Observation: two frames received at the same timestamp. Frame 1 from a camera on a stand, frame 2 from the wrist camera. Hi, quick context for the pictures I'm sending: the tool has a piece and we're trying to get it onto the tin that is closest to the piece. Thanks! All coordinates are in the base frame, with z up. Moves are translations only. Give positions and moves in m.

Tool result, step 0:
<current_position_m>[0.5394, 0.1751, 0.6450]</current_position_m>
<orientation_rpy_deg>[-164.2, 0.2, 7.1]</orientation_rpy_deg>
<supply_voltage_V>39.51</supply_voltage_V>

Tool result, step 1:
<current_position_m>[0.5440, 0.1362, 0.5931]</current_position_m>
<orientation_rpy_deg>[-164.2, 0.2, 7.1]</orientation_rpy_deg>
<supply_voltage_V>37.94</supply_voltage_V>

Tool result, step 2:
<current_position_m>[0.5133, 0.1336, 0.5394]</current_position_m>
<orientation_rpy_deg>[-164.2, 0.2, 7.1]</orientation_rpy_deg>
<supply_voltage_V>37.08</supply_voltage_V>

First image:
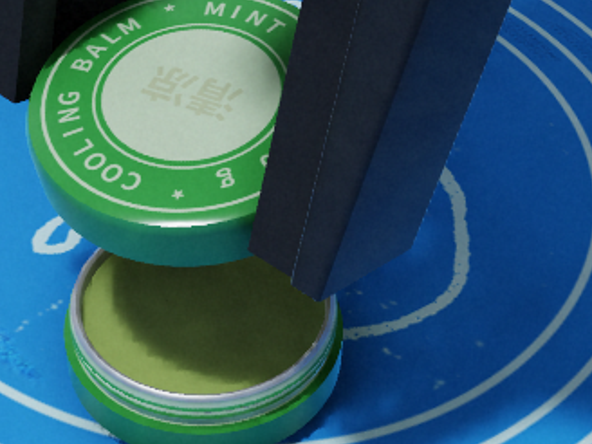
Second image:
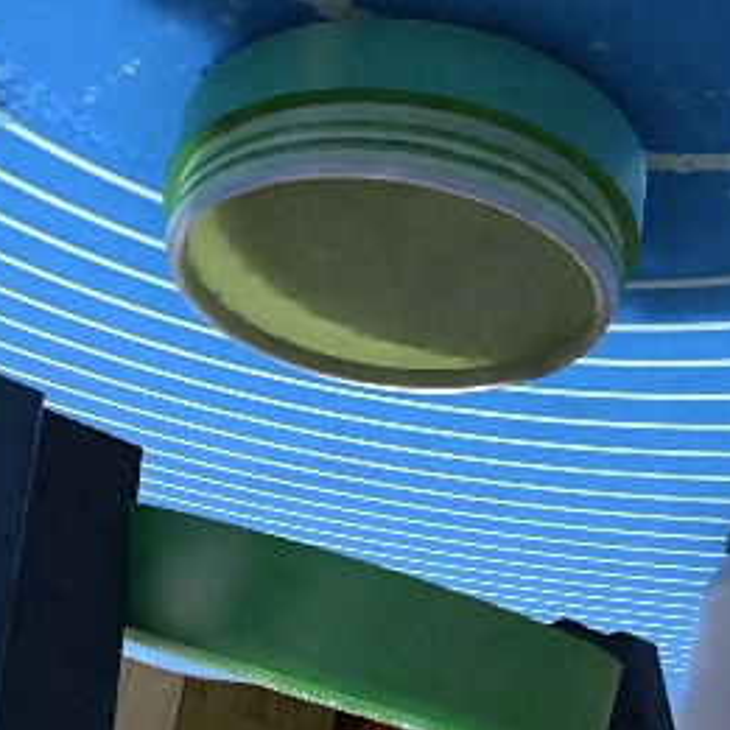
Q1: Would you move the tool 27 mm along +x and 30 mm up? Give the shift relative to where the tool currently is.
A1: [0.0270, 0.0000, 0.0300]

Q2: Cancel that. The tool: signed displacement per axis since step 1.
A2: [-0.0307, -0.0026, -0.0537]

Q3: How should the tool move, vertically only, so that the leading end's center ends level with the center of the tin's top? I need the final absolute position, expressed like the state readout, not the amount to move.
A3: [0.5133, 0.1336, 0.5111]
